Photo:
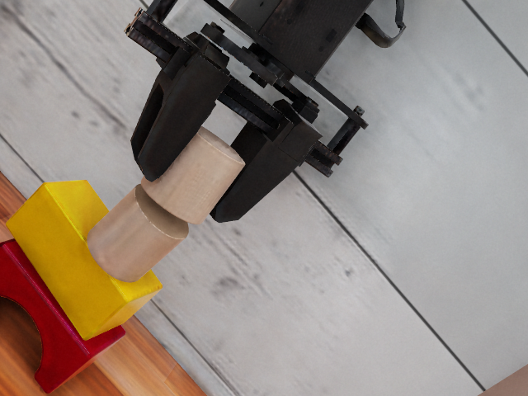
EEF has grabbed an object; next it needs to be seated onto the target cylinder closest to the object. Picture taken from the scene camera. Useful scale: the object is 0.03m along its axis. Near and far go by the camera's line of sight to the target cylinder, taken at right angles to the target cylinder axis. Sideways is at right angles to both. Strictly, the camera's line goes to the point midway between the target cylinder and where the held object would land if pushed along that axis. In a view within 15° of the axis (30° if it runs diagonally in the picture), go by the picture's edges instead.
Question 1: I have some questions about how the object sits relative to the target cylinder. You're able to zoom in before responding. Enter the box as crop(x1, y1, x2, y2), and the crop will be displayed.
crop(80, 120, 260, 300)
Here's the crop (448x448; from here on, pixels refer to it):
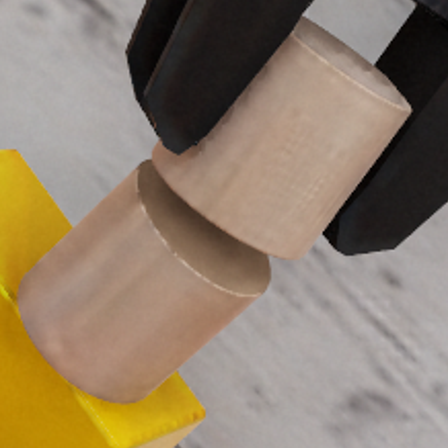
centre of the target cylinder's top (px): (206, 225)
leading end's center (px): (227, 205)
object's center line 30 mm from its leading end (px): (338, 53)
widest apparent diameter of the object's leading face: 186 px
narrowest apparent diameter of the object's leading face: 48 px
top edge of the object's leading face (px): (152, 150)
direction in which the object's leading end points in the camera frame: [-0.60, 0.79, 0.16]
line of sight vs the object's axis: 75°
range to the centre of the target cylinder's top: 24.1 cm
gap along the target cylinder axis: 5 mm
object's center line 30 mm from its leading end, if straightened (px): (360, 82)
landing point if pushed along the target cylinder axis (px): (205, 225)

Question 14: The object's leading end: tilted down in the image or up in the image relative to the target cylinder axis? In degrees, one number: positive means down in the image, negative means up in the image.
11

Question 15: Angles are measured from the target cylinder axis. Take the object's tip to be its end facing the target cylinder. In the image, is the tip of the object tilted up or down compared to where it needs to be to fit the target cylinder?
down

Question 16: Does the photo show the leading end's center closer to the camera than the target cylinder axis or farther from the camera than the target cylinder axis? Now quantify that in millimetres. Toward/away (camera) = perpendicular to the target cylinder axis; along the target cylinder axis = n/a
0 mm

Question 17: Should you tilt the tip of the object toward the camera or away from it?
away
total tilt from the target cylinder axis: 15°
